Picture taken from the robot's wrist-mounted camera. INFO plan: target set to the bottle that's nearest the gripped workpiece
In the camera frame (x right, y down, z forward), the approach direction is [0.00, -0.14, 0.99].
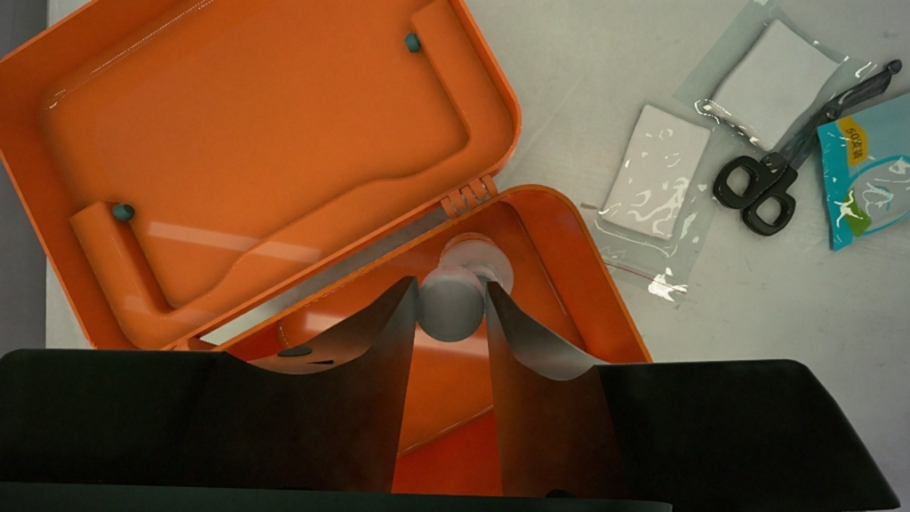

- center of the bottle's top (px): (478, 294)
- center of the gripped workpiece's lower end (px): (451, 296)
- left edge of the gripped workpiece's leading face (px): (419, 296)
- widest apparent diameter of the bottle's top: 47 px
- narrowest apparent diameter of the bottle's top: 45 px
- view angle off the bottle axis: 14 deg
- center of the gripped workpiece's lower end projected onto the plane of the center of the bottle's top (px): (451, 287)
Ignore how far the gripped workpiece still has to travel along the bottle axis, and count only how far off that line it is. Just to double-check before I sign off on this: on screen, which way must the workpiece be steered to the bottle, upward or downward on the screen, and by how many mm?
Downward, 4 mm
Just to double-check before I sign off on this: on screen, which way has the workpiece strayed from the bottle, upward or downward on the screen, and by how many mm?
Upward, 4 mm
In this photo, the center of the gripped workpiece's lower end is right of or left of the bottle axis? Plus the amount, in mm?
left, 13 mm
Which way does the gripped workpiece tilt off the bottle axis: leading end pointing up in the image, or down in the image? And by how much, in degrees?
0 deg
